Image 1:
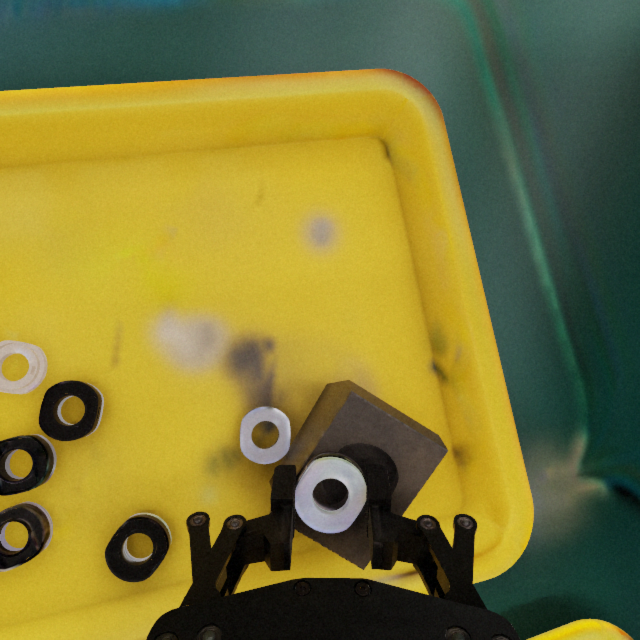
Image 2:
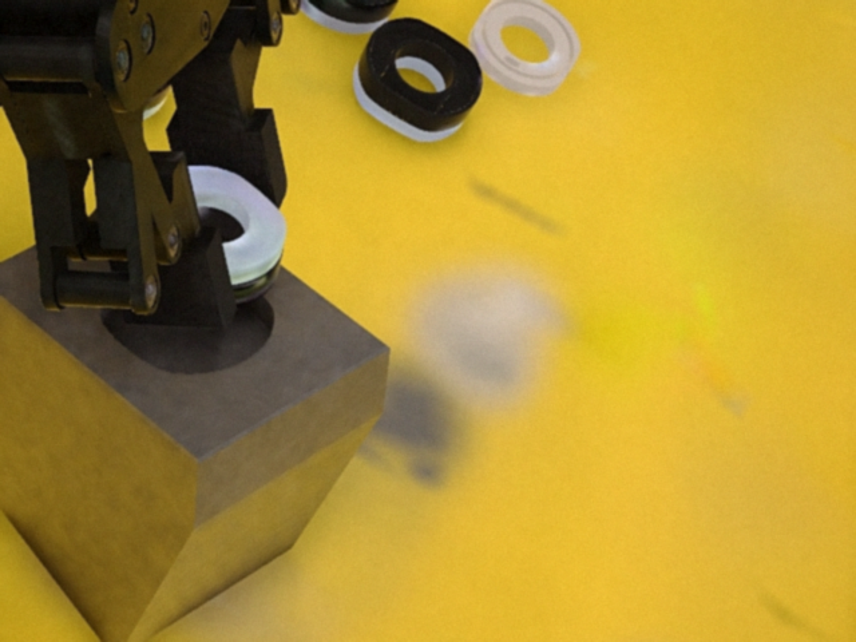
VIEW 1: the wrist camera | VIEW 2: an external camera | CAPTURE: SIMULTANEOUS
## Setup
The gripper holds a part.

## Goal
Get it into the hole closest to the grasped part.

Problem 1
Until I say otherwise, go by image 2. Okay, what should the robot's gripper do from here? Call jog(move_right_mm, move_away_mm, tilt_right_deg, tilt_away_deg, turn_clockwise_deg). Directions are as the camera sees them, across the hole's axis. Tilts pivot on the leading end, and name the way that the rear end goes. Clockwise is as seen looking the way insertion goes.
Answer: jog(-2.2, -11.4, -7, 2, 0)
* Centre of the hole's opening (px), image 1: [359, 480]
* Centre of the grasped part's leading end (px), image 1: [330, 486]
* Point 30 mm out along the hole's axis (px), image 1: [366, 524]
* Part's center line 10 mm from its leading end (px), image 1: [330, 497]
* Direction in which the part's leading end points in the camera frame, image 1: [0.00, -0.03, 1.00]
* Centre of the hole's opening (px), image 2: [187, 314]
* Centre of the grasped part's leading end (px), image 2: [202, 257]
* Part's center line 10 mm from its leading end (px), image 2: [211, 216]
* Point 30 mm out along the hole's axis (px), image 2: [193, 181]
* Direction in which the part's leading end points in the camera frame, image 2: [-0.21, 0.71, 0.68]
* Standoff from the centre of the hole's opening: 3.5 mm
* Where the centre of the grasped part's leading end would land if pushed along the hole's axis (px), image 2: [201, 272]
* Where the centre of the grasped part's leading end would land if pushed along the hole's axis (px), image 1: [330, 482]
